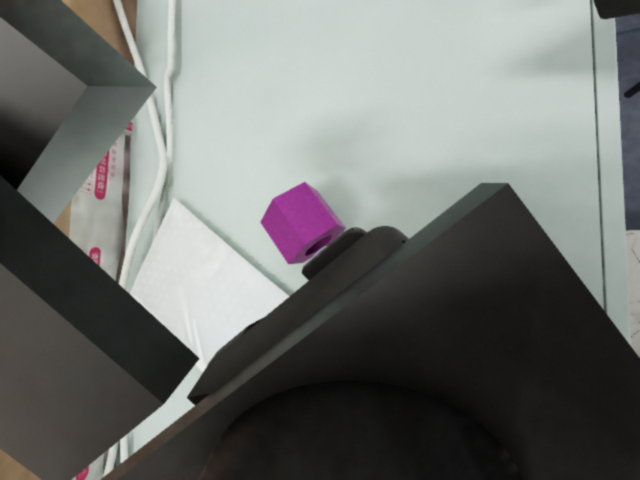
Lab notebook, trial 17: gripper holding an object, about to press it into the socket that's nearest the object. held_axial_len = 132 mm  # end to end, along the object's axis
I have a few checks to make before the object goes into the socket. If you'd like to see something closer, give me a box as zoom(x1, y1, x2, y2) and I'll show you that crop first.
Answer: zoom(250, 190, 350, 290)
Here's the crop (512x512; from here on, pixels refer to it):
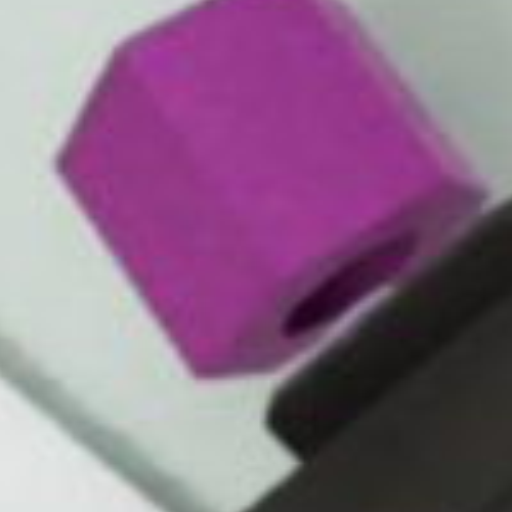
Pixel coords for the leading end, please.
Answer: [366, 311]
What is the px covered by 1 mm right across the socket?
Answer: 8.3
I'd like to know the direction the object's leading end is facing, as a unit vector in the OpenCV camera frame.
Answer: [-0.55, -0.76, 0.36]
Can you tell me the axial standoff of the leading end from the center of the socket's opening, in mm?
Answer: 3.7
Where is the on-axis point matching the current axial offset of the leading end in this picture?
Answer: [368, 309]
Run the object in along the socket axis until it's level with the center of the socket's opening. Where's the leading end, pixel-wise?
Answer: [349, 287]
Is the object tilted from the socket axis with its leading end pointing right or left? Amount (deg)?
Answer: 0.3° right
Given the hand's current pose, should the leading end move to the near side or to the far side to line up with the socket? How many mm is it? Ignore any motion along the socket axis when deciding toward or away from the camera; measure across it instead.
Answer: Unclear from this view: somewhere between 10.0 mm to the near side and 2.0 mm to the far side. A closer look or another angle would help.
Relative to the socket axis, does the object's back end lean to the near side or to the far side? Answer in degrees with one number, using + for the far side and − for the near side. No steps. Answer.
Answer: -7.4
